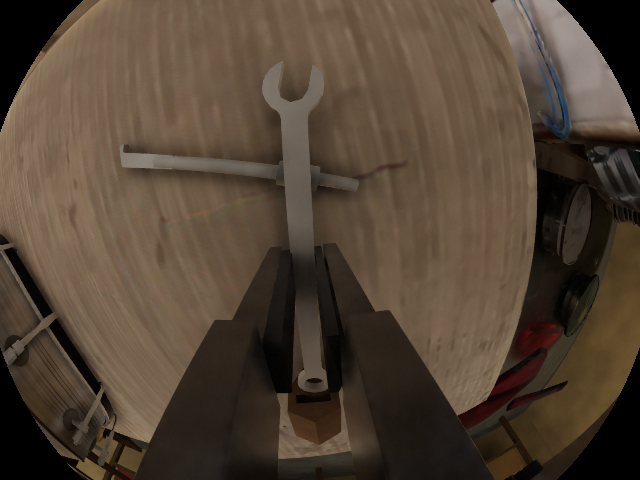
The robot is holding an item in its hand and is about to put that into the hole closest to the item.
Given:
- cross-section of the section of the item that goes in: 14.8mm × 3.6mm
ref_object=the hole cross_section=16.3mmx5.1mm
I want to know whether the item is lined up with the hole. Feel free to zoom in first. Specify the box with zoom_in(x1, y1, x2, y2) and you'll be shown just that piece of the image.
zoom_in(250, 310, 370, 430)
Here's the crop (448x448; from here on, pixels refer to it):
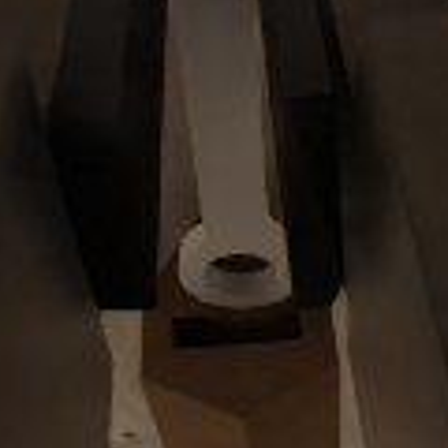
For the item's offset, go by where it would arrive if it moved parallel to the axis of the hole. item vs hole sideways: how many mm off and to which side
1.6 mm, right
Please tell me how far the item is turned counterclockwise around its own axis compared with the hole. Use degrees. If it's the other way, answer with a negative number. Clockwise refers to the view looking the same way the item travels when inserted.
-4
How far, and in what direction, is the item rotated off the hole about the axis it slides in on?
4 degrees clockwise
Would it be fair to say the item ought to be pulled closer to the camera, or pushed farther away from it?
pulled
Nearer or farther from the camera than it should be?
farther
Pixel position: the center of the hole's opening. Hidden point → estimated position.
x=236, y=329
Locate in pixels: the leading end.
x=244, y=297
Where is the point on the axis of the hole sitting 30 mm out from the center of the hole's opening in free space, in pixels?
x=212, y=174
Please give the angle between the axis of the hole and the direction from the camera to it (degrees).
34
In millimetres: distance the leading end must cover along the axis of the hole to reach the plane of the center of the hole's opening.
2.1 mm
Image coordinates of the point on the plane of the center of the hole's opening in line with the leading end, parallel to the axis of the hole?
x=245, y=306
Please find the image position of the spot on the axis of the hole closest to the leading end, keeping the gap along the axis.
x=234, y=320
